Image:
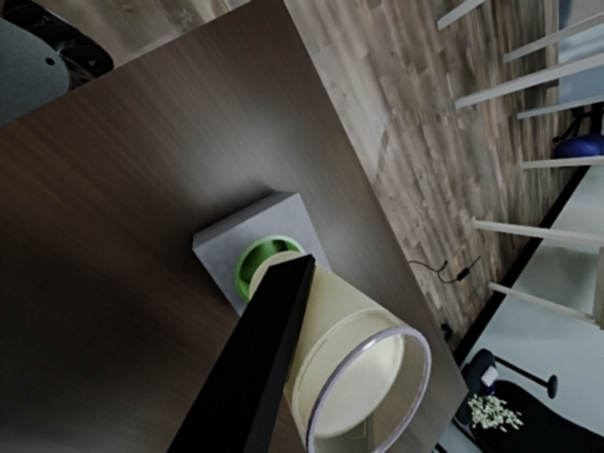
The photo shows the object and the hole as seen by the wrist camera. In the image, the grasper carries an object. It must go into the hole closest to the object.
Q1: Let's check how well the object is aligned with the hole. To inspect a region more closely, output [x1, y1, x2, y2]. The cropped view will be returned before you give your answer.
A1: [180, 200, 410, 430]
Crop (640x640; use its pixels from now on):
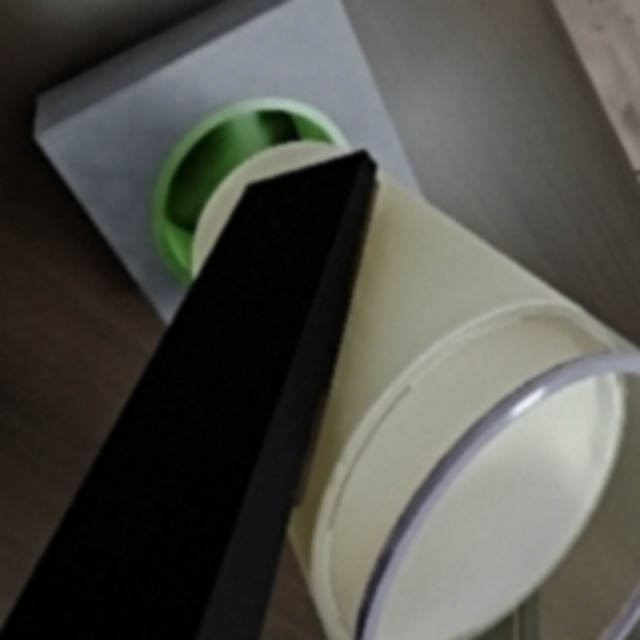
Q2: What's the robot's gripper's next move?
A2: Move the object 1.5 mm to the left and 1.9 mm toward the top of the picture. Then push it straight in.
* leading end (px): [293, 236]
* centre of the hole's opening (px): [262, 201]
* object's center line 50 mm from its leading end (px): [400, 369]
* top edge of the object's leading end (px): [292, 140]
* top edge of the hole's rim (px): [259, 109]
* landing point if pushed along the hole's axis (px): [267, 206]
